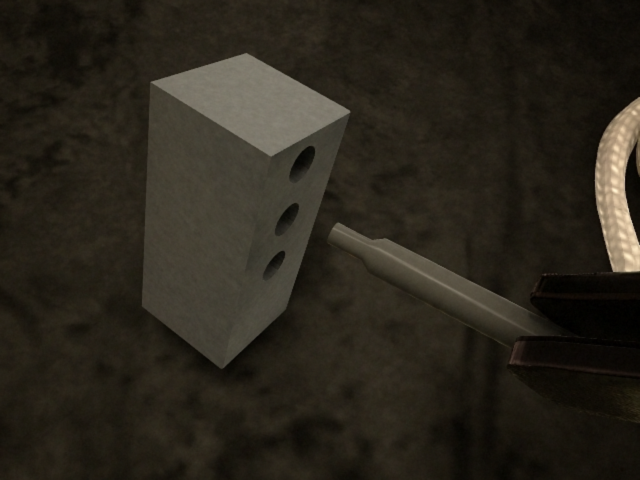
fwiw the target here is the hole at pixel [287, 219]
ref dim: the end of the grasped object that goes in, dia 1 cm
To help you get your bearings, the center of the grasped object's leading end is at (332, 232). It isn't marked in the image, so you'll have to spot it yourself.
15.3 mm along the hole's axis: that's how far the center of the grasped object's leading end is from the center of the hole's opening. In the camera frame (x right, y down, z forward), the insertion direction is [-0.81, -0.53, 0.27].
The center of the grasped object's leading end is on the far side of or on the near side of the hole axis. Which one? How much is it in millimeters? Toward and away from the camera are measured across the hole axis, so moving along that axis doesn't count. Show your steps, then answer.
Leading end at (332, 232), hole at (287, 219)
Gap along the axis ≈ 15.3 mm
Pushed straight in, it lands at (286, 203)
Its miss has a component of 9.1 px to the near side
Scale that way ≈ 1.28 px/mm
Offset = 9.1 / 1.28 = 7.1 mm
So: Near side, 7.1 mm
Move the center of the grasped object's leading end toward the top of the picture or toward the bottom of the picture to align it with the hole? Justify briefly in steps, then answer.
Leading end at (332, 232), hole at (287, 219)
Gap along the axis ≈ 15.3 mm
Pushed straight in, it lands at (286, 203)
Its miss has a component of 13.7 px toward the top of the picture
Scale that way ≈ 3.61 px/mm
Offset = 13.7 / 3.61 = 3.8 mm
So: Down
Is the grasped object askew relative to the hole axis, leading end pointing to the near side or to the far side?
Near side
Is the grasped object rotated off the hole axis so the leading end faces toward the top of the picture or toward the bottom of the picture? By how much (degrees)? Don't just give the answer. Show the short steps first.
Leading end at (332, 232)
30 mm back along its center line: (437, 287)
If it were straight, that would be at (431, 296)
The difference has a component of 11.1 px toward the top of the picture
At about 4.04 px/mm, that's 11.1 / 4.04 = 2.7 mm
Its back end leans asin(2.7 / 30) = 5° that way, so its leading end points toward the bottom of the picture
So: Down, 5 degrees
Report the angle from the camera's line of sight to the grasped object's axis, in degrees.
78 degrees
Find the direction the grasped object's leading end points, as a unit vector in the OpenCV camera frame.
[-0.86, -0.45, 0.23]
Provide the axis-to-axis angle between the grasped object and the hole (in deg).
6 degrees
